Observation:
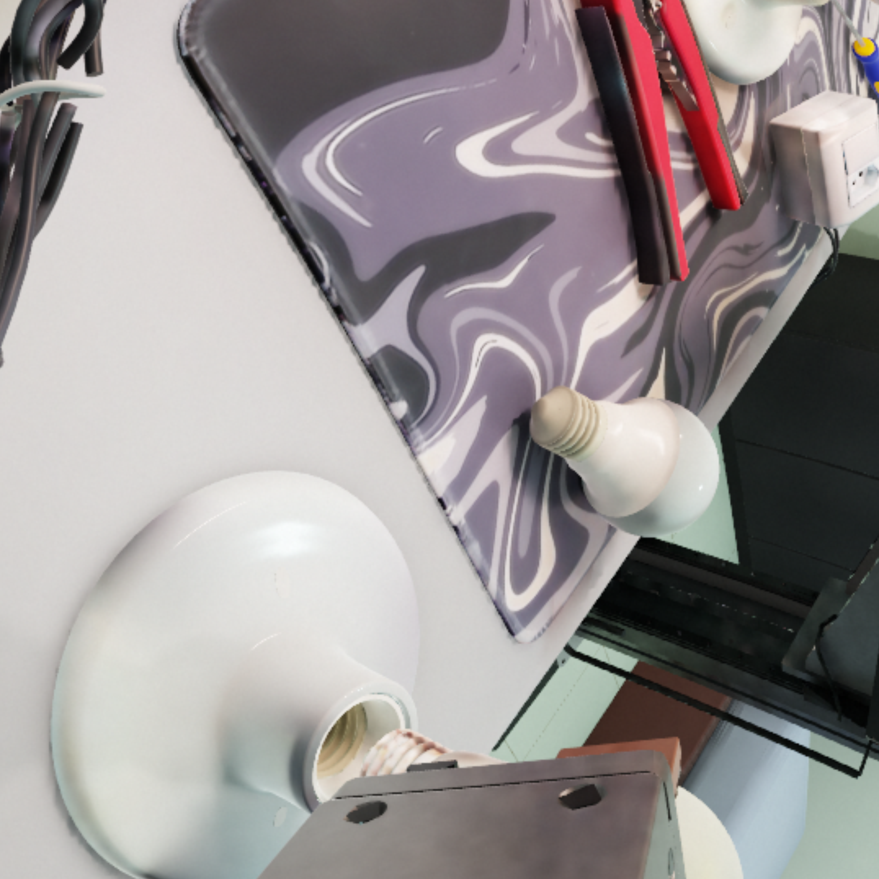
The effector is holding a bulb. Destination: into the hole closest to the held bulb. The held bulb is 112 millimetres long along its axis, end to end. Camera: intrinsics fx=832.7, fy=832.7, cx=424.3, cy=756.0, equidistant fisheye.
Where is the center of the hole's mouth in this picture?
[364, 755]
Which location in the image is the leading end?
[371, 759]
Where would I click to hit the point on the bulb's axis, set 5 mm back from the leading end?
[383, 766]
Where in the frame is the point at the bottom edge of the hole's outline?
[331, 812]
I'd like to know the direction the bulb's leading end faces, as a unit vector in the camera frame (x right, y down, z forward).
[-0.74, -0.40, 0.55]
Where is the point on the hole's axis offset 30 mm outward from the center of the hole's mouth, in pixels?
[441, 799]
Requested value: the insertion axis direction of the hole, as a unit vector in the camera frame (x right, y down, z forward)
[-0.73, -0.39, 0.57]
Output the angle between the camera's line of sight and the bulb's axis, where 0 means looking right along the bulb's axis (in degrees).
53.6
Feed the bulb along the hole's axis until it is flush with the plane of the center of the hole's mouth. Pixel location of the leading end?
[364, 755]
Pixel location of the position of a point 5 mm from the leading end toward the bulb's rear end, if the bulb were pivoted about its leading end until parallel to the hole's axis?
[383, 766]
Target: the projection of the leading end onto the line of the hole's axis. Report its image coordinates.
[370, 759]
